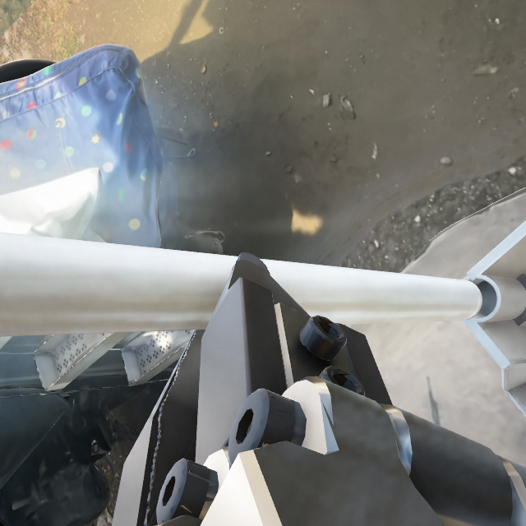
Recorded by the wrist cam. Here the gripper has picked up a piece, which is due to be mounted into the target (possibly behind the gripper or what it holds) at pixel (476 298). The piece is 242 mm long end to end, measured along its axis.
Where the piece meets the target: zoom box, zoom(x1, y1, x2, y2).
zoom(360, 230, 520, 390)
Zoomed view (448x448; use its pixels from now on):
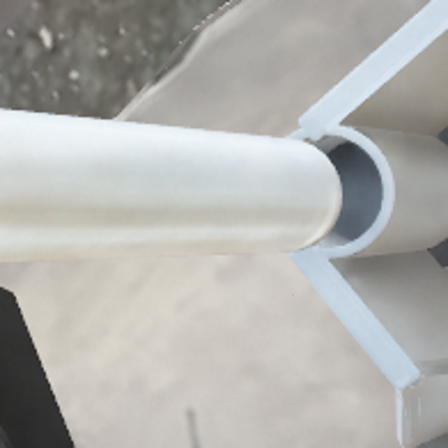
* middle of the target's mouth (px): (325, 190)
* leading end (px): (286, 195)
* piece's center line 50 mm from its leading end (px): (93, 188)
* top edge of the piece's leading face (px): (284, 138)
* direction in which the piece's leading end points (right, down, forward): [0.65, 0.06, 0.75]
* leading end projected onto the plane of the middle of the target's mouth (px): (340, 194)
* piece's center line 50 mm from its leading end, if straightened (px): (88, 196)
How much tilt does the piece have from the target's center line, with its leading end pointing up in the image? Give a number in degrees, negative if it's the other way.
-1
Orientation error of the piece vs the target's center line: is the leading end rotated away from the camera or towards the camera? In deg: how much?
away, 1 degree
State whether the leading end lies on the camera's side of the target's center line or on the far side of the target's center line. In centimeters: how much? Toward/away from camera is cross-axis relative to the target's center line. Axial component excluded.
camera's side, 0.20 cm
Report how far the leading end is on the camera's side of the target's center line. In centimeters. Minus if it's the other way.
0.20
